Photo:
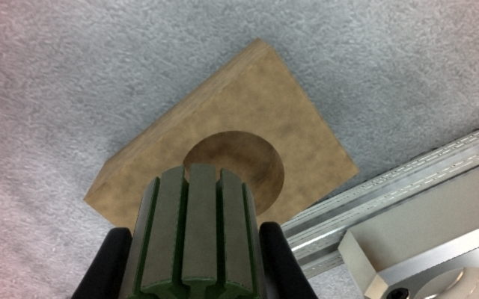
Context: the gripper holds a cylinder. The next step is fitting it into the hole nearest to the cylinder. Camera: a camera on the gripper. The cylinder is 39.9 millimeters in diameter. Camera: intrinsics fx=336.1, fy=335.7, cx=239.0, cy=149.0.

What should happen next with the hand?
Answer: Swing the cylinder's tail end 2° right and 11° closer to the camera, pivoting on its leading end. Move the cylinder 13.9 mm right and 2.1 mm farther from the camera. Then push it straight in.
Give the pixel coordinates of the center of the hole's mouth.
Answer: [232, 179]
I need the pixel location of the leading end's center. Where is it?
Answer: [198, 206]
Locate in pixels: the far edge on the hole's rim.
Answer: [235, 223]
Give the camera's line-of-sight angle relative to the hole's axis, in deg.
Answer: 30
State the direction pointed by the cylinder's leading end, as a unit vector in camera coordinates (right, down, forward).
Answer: [-0.07, -0.58, 0.81]
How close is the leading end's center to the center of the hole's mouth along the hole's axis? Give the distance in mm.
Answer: 20.6 mm
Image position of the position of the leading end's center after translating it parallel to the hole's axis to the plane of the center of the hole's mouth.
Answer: [199, 178]
